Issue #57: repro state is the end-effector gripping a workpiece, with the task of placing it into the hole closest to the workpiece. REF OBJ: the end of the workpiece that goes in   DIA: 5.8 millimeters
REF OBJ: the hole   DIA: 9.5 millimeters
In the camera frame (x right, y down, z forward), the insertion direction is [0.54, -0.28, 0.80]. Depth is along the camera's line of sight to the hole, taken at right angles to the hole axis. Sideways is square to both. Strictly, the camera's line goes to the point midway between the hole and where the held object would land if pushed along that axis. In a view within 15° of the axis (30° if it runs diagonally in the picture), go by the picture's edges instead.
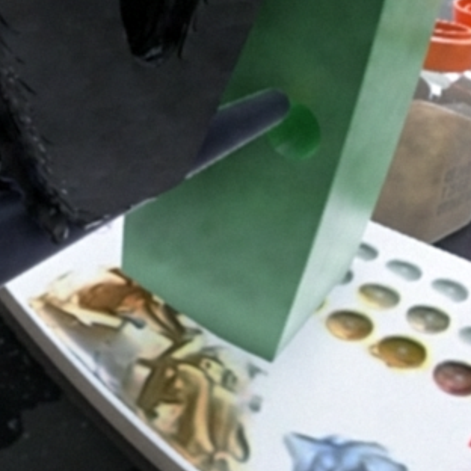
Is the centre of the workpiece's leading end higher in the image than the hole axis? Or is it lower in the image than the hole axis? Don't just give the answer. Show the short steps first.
Leading end at (280, 102), hole at (292, 130)
Gap along the axis ≈ 3.6 mm
Pushed straight in, it lands at (292, 95)
Its miss has a component of 30.0 px toward the top of the picture
Scale that way ≈ 6.67 px/mm
Offset = 30.0 / 6.67 = 4.5 mm
Answer: Higher
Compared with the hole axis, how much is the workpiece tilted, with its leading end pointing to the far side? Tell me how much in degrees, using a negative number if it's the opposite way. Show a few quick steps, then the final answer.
Leading end at (280, 102)
10 mm back along its center line: (237, 122)
If it were straight, that would be at (242, 122)
The difference has a component of 4.3 px to the far side
At about 6.16 px/mm, that's 4.3 / 6.16 = 0.7 mm
Its rear end leans asin(0.7 / 10) = 4° that way, so its leading end points to the near side
Answer: -4
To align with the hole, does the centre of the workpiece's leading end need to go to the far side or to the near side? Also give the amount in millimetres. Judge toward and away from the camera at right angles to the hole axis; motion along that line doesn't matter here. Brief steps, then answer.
Leading end at (280, 102), hole at (292, 130)
Gap along the axis ≈ 3.6 mm
Pushed straight in, it lands at (292, 95)
Its miss has a component of 17.7 px to the near side
Scale that way ≈ 5.6 px/mm
Offset = 17.7 / 5.6 = 3.2 mm
Answer: 3.2 mm to the far side
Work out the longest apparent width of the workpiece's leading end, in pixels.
33
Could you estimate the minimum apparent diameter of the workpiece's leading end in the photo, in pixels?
26
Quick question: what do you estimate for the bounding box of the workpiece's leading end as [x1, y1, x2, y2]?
[267, 86, 294, 117]
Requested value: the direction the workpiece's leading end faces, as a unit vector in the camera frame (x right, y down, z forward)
[0.59, -0.29, 0.75]
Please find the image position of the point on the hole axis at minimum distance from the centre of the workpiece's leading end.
(280, 138)
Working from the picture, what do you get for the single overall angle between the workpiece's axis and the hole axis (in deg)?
4
